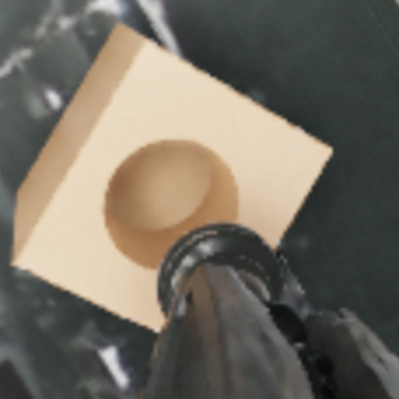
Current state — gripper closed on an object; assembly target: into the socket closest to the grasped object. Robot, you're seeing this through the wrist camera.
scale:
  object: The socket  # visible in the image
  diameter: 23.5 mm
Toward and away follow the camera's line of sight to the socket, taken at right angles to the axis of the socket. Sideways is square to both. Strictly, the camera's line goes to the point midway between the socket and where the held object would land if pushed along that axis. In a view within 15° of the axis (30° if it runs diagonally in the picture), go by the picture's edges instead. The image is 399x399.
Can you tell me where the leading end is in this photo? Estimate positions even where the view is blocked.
(217, 280)

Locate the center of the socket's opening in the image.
(172, 206)

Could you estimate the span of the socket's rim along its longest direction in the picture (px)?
138 px

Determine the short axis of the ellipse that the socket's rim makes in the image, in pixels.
130 px

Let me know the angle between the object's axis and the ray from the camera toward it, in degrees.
24 deg

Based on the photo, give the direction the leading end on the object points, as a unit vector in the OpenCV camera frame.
[-0.27, -0.17, 0.95]

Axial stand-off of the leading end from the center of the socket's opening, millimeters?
18 mm

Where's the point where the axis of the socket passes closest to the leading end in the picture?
(190, 236)

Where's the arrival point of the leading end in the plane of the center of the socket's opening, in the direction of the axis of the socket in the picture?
(196, 245)

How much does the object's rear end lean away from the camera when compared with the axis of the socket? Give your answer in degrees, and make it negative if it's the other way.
1

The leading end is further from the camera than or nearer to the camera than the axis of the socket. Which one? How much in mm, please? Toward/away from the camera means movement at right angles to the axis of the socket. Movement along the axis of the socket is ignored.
Further, 8 mm

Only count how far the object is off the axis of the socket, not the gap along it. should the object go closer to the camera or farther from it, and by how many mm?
closer to the camera, 8 mm
